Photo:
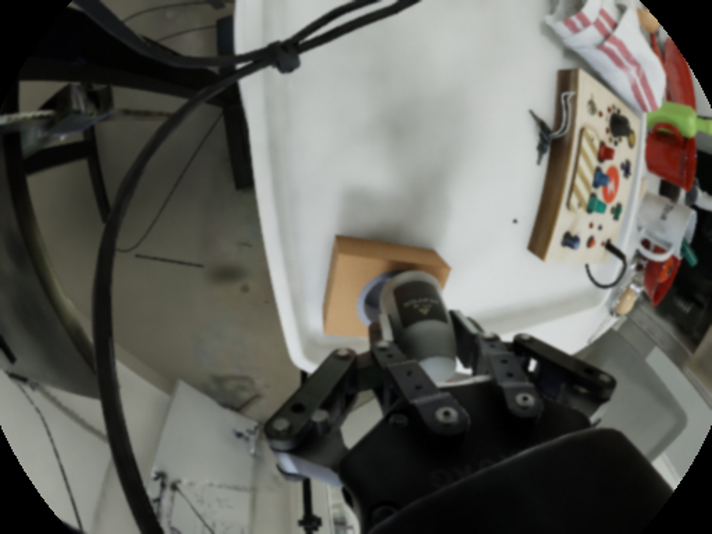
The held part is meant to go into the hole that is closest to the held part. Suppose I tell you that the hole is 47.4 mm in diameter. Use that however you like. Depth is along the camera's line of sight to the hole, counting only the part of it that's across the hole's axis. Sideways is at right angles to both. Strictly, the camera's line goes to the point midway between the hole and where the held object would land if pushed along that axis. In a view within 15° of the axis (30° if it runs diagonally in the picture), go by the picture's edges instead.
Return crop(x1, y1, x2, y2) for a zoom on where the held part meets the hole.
crop(340, 230, 540, 430)
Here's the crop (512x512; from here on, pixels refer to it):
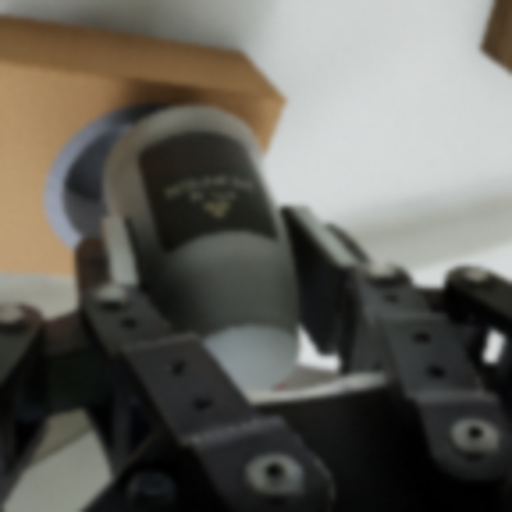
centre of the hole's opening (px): (139, 188)
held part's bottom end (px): (183, 175)
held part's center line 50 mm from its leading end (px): (218, 301)
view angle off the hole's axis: 39 degrees
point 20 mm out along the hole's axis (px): (157, 229)
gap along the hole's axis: 9.9 mm
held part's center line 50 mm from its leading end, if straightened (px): (247, 295)
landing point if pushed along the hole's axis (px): (173, 156)

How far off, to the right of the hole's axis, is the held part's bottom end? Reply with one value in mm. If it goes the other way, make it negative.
13.3

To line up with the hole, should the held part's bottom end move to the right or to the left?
left

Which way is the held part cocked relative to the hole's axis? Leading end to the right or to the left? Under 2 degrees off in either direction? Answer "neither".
right

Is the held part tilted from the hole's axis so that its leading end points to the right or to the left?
right
